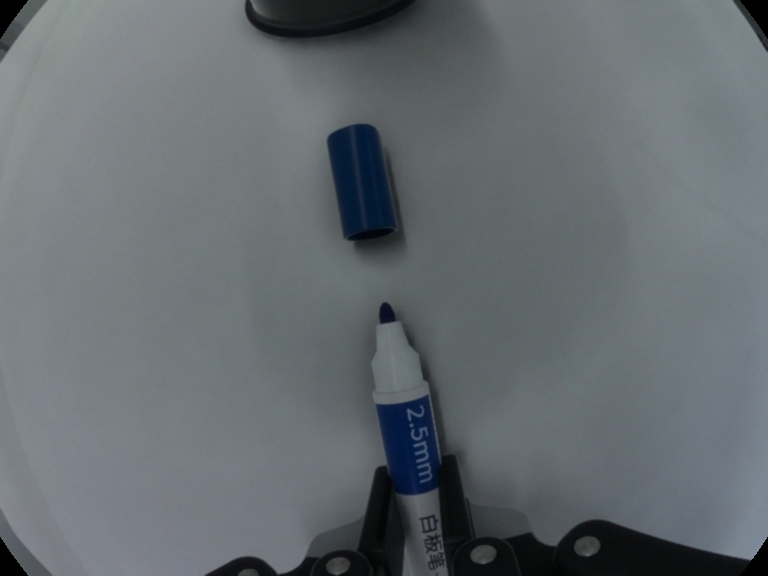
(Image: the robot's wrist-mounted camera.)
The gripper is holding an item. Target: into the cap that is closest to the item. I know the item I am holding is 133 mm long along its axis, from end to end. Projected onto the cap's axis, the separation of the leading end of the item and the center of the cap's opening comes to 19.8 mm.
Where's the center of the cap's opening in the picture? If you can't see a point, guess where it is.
(371, 234)
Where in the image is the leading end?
(384, 302)
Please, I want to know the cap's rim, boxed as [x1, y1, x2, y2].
[347, 228, 394, 240]
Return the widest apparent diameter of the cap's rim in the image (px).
47
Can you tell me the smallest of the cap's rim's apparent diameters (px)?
9
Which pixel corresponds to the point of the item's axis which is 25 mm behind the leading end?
(400, 389)
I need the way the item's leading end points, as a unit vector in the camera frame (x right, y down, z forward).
[-0.18, -0.97, 0.15]
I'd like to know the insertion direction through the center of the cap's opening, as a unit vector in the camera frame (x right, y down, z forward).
[-0.18, -0.98, 0.02]
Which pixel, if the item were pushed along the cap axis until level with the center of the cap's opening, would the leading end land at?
(371, 233)
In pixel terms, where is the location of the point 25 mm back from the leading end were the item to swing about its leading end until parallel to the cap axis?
(400, 387)
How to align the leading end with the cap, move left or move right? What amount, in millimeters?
0.3 mm left
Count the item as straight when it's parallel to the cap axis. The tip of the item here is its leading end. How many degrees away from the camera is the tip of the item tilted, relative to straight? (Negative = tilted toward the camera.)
7°
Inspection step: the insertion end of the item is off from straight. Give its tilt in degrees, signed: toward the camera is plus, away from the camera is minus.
-7°
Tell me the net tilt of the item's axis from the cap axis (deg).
7
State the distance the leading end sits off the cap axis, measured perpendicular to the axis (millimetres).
1.9
